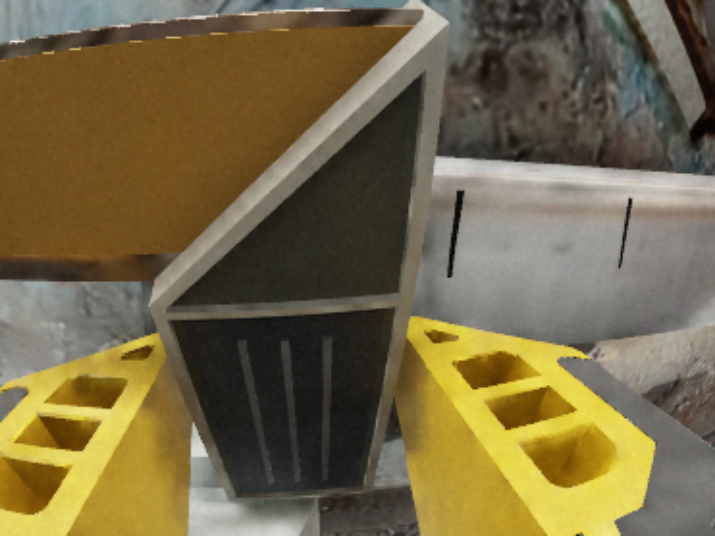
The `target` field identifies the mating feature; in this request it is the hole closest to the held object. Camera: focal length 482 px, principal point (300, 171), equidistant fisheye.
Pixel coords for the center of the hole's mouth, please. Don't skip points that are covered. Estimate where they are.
(194, 478)
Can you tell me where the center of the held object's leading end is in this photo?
(298, 477)
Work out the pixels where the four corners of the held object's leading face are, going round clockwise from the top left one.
(229, 458), (364, 450), (370, 492), (228, 500)
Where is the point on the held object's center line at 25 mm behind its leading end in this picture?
(294, 441)
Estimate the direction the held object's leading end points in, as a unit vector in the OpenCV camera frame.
[0.03, 0.85, 0.53]
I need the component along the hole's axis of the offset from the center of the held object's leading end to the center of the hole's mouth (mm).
3 mm
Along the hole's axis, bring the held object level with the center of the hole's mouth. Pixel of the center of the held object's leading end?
(299, 482)
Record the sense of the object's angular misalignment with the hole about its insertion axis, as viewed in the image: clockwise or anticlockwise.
anticlockwise
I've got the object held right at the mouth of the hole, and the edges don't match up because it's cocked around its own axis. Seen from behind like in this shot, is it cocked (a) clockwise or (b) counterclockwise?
b
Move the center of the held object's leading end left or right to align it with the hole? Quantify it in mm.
Left, 30 mm
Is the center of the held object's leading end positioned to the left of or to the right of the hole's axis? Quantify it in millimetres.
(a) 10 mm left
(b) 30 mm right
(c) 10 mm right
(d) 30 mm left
b
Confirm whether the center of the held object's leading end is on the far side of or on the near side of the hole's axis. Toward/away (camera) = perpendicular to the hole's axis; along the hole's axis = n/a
Near side
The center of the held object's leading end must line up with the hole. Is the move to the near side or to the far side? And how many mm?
Far side, 10 mm
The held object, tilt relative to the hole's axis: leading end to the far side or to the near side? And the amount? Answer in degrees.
Far side, 8°
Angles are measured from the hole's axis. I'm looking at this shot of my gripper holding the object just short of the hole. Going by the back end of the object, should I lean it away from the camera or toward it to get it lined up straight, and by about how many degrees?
Away from the camera, 8°
